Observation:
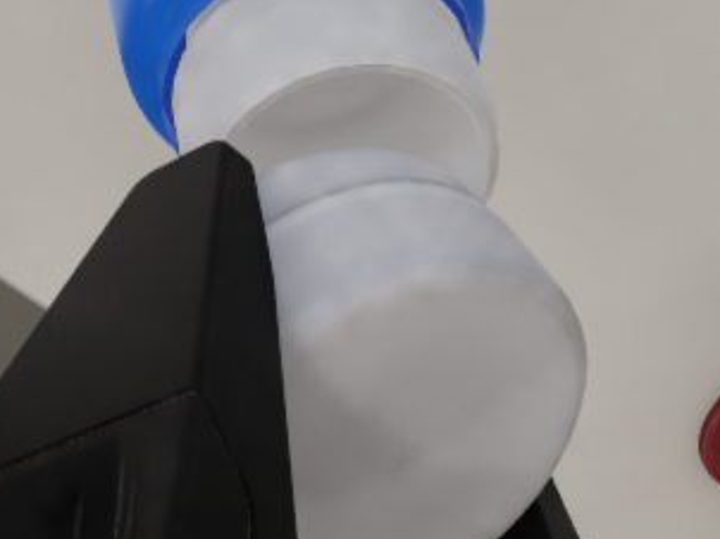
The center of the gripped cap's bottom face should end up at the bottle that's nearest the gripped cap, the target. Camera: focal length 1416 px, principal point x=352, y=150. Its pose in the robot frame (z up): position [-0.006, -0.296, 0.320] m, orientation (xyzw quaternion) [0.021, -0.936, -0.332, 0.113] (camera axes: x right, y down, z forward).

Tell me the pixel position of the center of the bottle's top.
x=351, y=182

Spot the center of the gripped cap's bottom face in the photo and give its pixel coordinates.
x=311, y=324

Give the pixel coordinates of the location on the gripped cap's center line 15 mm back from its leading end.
x=380, y=418

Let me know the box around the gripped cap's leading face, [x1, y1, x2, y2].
[111, 142, 488, 489]

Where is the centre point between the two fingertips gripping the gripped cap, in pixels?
x=314, y=270

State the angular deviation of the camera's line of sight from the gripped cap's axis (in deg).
44

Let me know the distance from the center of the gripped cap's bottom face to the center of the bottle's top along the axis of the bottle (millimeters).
16

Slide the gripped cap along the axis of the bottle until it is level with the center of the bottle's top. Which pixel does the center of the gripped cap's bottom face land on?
x=284, y=218

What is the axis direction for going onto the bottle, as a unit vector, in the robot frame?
[0.00, 0.00, -1.00]

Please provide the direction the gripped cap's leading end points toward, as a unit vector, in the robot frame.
[0.24, 0.16, -0.96]

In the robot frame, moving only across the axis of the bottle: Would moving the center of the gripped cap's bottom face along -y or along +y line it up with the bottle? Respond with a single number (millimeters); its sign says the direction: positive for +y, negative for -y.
-5

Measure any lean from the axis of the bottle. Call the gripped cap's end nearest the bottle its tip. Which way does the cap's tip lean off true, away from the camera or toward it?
Away

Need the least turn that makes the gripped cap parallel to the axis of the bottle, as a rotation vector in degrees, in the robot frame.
[-9, 14, 0]

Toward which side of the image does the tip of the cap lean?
Left

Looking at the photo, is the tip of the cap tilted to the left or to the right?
To the left.

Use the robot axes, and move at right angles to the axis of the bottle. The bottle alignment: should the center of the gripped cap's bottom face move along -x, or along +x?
-x

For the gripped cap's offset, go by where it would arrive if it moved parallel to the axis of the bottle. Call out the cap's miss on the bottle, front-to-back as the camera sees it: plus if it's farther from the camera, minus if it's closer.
+2 mm

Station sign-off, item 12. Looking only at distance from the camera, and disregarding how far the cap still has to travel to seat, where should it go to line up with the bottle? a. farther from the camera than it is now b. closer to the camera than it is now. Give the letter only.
b
